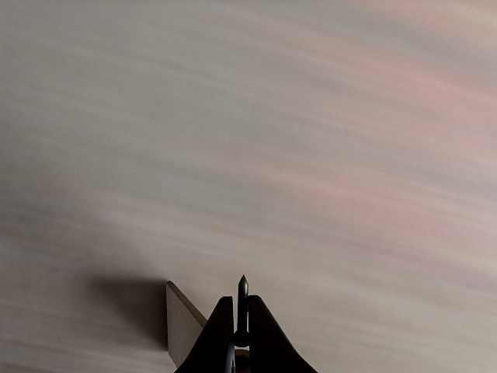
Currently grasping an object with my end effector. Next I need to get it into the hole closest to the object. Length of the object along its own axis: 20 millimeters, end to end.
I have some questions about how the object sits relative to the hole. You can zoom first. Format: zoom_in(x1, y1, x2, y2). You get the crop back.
zoom_in(130, 213, 290, 373)
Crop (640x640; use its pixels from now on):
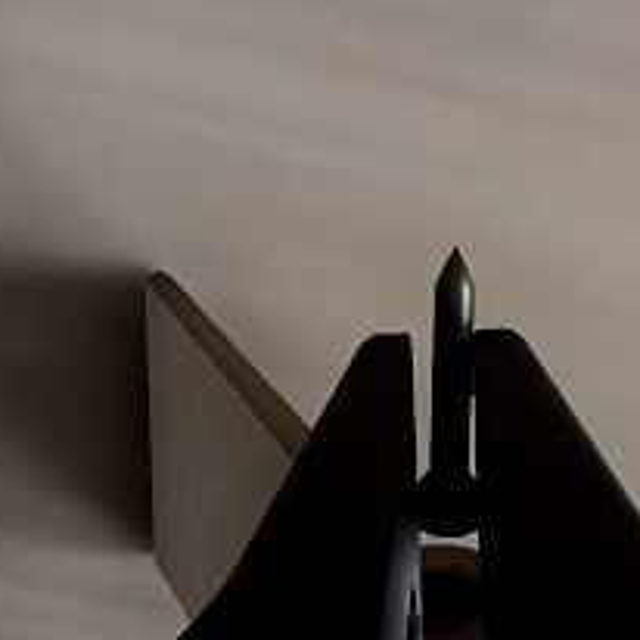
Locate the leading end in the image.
[447, 511]
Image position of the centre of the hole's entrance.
[440, 601]
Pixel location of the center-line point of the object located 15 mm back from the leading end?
[453, 313]
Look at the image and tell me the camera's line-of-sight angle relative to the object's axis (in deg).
55
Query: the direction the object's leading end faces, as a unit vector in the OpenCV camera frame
[-0.03, 0.97, 0.23]
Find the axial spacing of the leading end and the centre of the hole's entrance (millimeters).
8.9
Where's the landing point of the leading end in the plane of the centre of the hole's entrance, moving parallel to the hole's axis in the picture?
[445, 620]
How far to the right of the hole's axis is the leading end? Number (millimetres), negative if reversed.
0.4
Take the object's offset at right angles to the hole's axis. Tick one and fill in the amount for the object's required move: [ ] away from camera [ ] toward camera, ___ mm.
Away from camera, 1.9 mm
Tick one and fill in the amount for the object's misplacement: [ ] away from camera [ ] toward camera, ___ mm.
Toward camera, 1.9 mm
